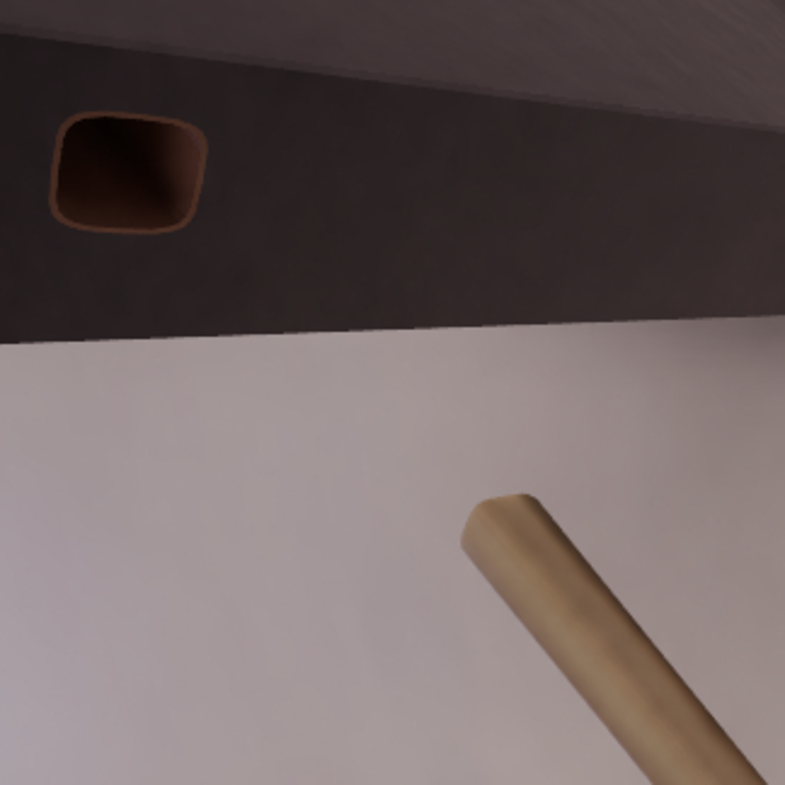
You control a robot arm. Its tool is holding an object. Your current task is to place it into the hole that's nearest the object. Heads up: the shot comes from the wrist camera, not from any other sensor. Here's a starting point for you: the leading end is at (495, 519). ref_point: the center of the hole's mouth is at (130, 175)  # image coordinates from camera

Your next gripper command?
Move the object 4.1 mm to the left. Then guide it straight in.
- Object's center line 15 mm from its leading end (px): (655, 717)
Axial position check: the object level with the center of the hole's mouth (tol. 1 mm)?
No
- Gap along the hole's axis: 30.9 mm
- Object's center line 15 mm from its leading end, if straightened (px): (652, 715)
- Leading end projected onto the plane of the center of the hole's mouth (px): (191, 140)
